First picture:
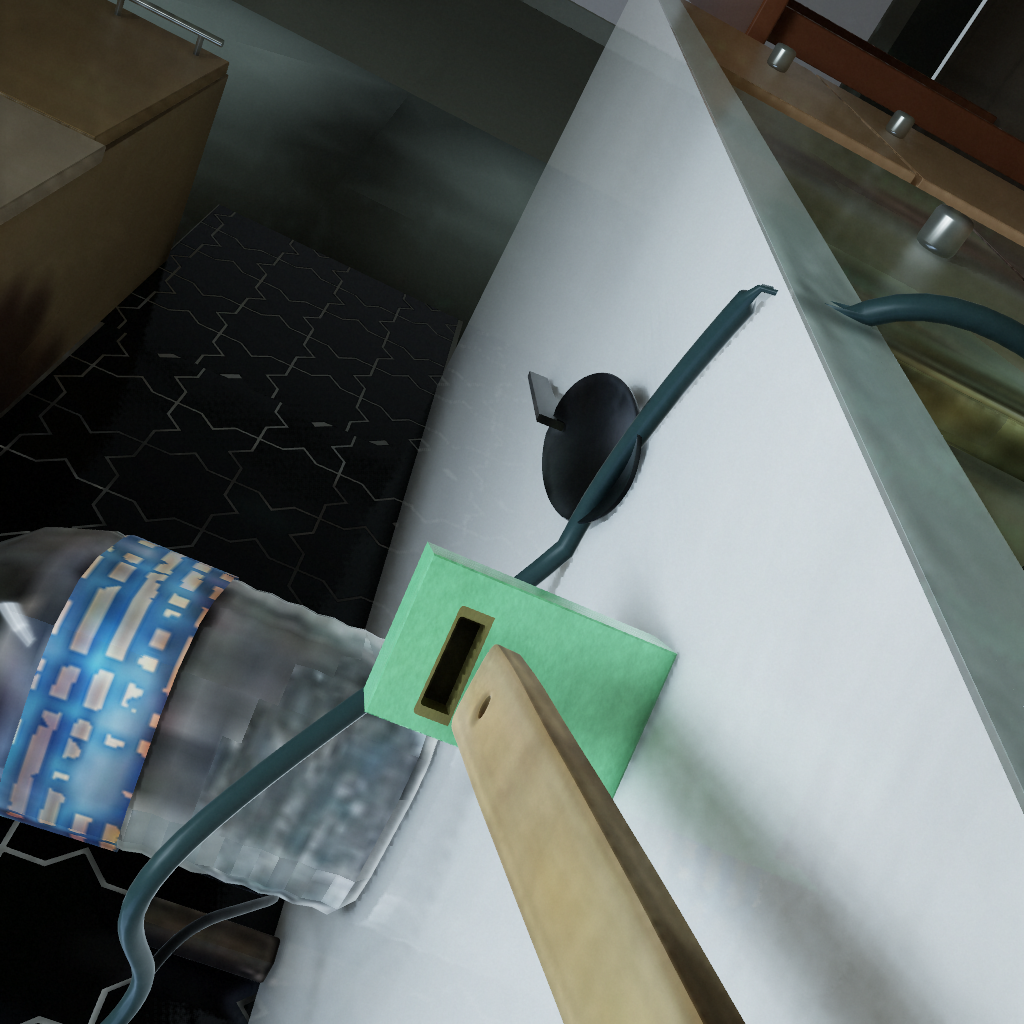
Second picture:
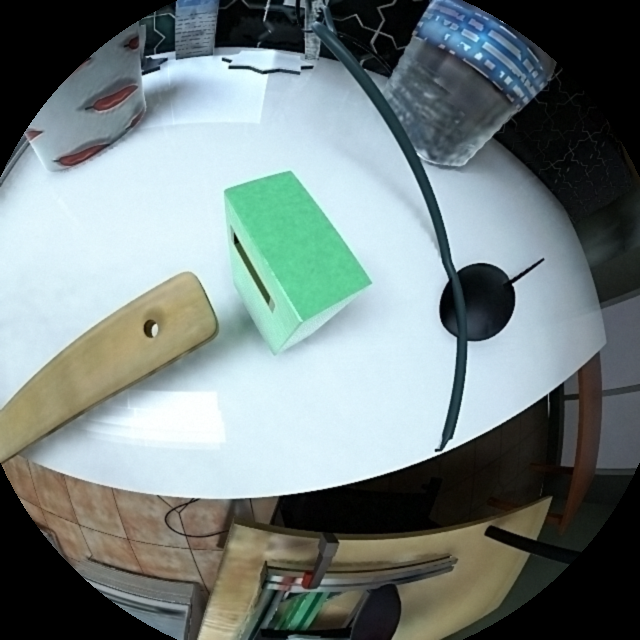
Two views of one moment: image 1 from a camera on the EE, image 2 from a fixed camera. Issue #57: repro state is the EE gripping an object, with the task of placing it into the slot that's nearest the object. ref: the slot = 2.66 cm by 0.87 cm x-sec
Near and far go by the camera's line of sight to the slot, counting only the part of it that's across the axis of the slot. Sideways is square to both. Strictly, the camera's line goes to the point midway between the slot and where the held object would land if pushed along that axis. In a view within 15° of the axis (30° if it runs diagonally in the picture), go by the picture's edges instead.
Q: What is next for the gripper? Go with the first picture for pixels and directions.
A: Roll the object 4° anticlockwise, as seen from its tail end. Move the object 4.7 mm to the left and 3.4 mm toward the viewer. Then guide it straight in.
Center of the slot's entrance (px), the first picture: [453, 665]
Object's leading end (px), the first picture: [481, 685]
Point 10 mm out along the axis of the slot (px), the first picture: [457, 674]
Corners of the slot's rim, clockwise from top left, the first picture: [458, 614], [487, 626], [448, 715], [419, 704]
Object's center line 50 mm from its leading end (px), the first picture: [515, 755]
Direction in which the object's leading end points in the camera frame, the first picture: [-0.17, -0.13, 0.98]
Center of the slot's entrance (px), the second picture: [250, 267]
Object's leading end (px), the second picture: [208, 299]
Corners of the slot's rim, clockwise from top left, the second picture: [233, 230], [270, 296], [268, 305], [234, 244]
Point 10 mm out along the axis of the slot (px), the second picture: [223, 280]
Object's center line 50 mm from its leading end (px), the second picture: [96, 365]
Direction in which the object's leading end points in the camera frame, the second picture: [0.82, -0.46, 0.33]
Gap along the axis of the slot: 16.8 mm
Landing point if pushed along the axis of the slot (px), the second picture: [251, 277]
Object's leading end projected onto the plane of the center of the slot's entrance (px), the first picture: [474, 669]
